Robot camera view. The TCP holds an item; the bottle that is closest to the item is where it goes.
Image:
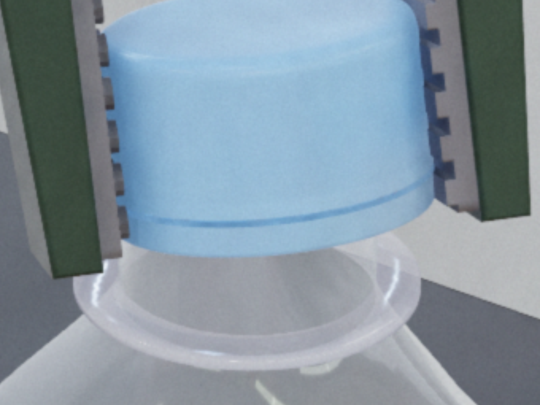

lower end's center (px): (272, 210)
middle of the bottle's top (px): (247, 272)
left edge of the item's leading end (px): (108, 224)
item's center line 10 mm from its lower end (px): (263, 110)
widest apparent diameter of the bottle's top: 349 px
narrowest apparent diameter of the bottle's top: 166 px
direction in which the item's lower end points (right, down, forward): [0.07, 0.96, 0.28]
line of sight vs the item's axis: 74 degrees
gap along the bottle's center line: 7.3 mm
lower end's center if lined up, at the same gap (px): (248, 205)
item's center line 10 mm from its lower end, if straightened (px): (274, 117)
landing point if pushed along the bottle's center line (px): (271, 276)

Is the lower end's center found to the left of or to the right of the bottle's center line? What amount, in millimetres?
2.3 mm right

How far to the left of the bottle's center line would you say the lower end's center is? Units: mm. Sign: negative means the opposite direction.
-2.3

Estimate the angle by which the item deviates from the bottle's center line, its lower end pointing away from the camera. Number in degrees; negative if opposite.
-12

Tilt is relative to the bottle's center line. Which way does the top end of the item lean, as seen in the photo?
Left

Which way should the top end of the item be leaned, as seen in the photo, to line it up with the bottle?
Right
